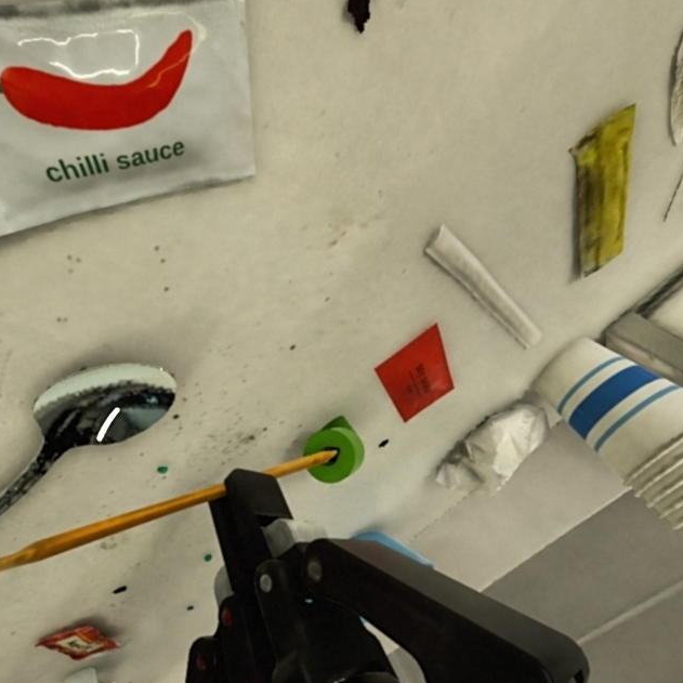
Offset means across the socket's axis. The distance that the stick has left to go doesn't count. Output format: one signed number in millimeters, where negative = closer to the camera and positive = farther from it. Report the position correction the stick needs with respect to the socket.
5
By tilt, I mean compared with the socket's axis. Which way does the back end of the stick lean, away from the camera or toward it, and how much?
Away from the camera, 10 degrees.
